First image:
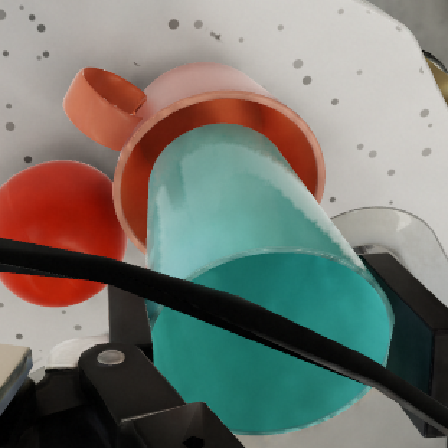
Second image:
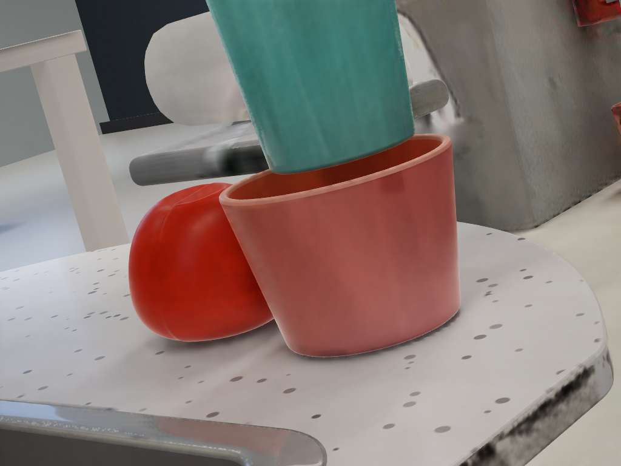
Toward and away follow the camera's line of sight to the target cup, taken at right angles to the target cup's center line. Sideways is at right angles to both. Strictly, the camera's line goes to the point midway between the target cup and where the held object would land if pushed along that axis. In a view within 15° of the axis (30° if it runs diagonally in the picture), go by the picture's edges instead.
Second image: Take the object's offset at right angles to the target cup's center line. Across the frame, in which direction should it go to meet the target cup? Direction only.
left

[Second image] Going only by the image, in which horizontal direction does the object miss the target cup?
Rightward

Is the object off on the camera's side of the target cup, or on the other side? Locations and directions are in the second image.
the other side
